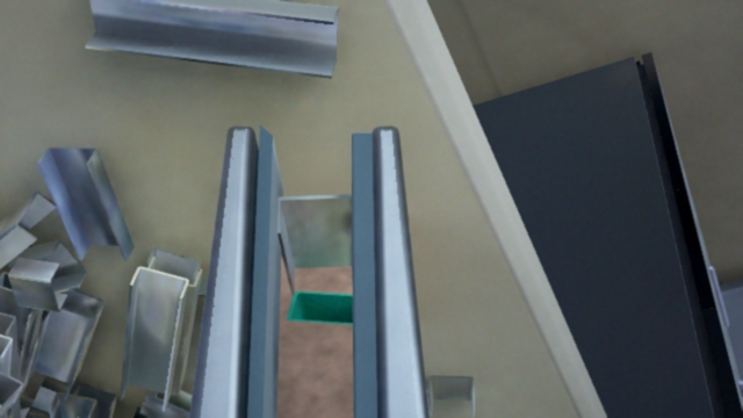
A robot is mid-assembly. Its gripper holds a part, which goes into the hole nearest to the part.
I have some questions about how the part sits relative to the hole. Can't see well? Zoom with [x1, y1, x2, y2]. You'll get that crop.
[90, 0, 500, 410]
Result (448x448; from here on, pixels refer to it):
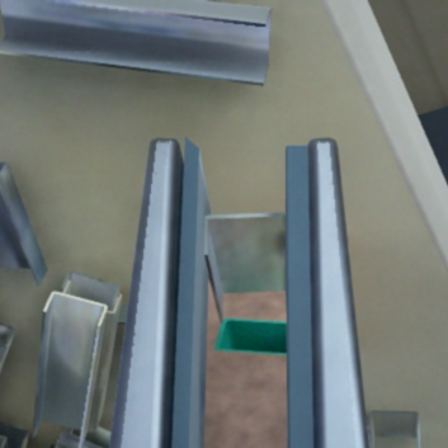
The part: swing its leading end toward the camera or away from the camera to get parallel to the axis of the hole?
Toward
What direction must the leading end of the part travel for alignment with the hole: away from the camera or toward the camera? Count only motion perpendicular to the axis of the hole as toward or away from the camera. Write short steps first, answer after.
Leading end at (254, 305), hole at (257, 336)
Gap along the axis ≈ 11.7 mm
Pushed straight in, it lands at (260, 347)
Its miss has a component of 11.4 px toward the camera
Scale that way ≈ 3.94 px/mm
Offset = 11.4 / 3.94 = 2.9 mm
Final answer: Away
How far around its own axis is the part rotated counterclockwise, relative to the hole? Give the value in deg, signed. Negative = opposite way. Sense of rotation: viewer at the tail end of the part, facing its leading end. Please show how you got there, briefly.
Across its leading end, its midline runs from (219, 306) to (289, 303)
Matched to the hole, that would run from (220, 300) to (289, 309)
So it's rolled about 10° counterclockwise
Final answer: 10
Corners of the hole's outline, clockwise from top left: (226, 320), (295, 324), (290, 353), (219, 348)
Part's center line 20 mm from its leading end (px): (250, 268)
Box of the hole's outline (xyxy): [219, 320, 295, 353]
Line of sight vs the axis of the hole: 42°
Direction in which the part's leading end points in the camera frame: [-0.02, 0.38, 0.93]
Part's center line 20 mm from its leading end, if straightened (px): (244, 222)
